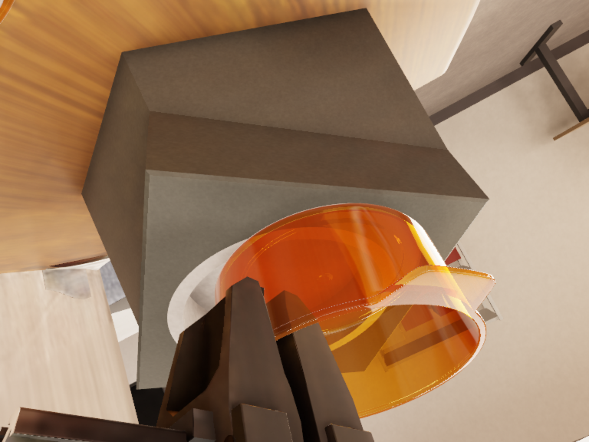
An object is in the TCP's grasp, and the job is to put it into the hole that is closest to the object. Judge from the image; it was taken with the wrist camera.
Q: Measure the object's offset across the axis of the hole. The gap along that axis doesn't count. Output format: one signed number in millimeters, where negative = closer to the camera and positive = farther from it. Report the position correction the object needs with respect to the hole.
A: 19.5
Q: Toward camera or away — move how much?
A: 19.5 mm away from the camera.
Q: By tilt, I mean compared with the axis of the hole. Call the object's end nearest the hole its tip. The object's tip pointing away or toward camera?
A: toward
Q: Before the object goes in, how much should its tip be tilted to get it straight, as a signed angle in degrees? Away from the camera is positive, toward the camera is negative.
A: +2°
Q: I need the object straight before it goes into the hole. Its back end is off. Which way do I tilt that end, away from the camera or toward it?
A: Toward the camera.
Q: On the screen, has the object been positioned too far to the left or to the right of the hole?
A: It has been positioned too far to the right.
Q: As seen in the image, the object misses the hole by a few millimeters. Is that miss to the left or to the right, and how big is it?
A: To the right, 17.4 mm
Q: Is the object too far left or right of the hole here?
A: right
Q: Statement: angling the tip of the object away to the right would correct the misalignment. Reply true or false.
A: false
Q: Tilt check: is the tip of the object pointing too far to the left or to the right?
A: right
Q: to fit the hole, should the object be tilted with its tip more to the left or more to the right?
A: left
